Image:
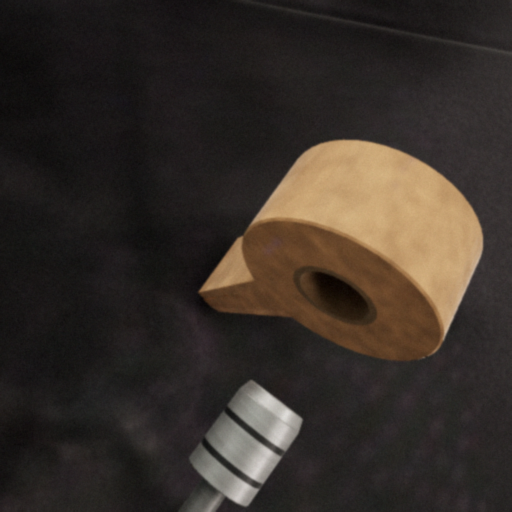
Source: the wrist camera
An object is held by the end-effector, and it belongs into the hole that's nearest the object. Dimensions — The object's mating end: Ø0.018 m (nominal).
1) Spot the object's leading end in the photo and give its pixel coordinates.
(276, 399)

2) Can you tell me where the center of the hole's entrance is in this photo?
(333, 296)

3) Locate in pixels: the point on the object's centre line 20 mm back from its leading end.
(228, 467)

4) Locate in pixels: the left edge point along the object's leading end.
(249, 378)

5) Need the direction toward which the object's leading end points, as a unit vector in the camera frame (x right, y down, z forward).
[0.60, -0.78, 0.18]

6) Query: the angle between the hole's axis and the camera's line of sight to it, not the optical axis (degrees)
63.7 degrees

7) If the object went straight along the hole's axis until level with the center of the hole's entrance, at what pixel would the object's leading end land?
(333, 300)

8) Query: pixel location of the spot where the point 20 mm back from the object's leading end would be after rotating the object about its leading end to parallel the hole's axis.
(234, 472)

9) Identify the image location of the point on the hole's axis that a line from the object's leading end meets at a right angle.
(275, 395)

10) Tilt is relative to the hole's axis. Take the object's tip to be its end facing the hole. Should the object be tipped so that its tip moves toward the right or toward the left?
Its tip should move toward the left.

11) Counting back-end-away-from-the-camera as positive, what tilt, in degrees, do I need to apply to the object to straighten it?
-14.3 degrees

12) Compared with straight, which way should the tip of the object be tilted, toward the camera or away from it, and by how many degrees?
Away from the camera, 14.3°

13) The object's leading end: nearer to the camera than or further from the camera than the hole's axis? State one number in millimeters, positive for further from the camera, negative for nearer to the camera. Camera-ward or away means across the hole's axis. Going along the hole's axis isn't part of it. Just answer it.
2.1

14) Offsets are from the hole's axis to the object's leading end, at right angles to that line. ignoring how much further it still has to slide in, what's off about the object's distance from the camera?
it's too far
